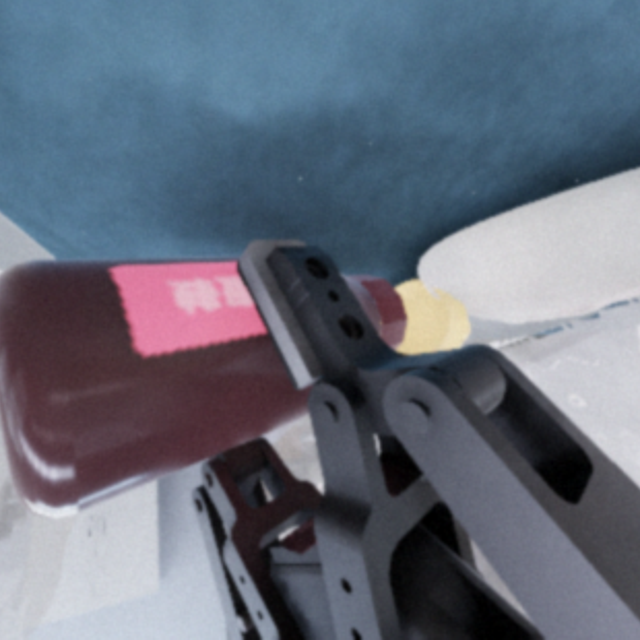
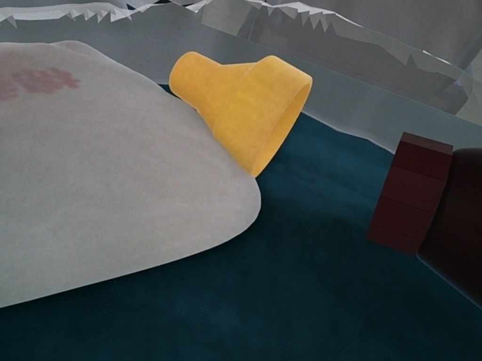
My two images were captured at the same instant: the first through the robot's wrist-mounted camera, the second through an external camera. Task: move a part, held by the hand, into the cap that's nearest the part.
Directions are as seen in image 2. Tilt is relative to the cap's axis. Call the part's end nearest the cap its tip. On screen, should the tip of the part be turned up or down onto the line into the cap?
up

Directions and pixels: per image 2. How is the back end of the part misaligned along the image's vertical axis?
Tilted up

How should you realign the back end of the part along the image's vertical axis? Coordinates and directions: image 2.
Tilt it down

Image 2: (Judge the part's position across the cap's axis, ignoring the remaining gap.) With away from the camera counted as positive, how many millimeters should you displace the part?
8.3 mm

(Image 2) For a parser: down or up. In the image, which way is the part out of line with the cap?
up

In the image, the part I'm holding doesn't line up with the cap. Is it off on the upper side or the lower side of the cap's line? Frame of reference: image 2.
upper

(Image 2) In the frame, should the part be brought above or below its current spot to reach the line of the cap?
Below

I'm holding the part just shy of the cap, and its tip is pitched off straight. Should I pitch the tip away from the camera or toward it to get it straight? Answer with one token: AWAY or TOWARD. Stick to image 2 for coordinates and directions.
TOWARD

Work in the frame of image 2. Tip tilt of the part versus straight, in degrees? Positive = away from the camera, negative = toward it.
+7°

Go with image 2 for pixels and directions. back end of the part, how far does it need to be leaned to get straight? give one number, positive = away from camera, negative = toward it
+7°
